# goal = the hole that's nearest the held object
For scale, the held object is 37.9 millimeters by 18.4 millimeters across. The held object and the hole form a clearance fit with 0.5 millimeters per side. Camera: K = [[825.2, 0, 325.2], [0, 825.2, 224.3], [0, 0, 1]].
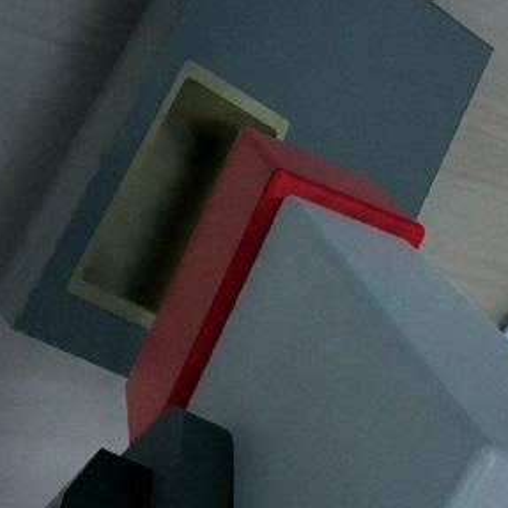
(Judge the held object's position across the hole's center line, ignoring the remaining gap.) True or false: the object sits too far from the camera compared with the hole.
False
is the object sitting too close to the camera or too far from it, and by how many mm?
too close to the camera, 1.3 mm
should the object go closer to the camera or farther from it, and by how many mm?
farther from the camera, 1.3 mm
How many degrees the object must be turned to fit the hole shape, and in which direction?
8° clockwise
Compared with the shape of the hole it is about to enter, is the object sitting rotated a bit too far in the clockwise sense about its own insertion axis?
No
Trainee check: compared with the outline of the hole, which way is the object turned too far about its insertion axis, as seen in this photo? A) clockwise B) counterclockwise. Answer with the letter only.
B
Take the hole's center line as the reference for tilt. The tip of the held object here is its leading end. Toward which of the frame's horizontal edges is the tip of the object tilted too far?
Toward the top edge
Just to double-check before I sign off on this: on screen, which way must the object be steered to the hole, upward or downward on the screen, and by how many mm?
Upward, 10.6 mm
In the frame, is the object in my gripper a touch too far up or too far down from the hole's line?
down
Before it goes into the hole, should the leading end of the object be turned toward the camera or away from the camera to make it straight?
toward
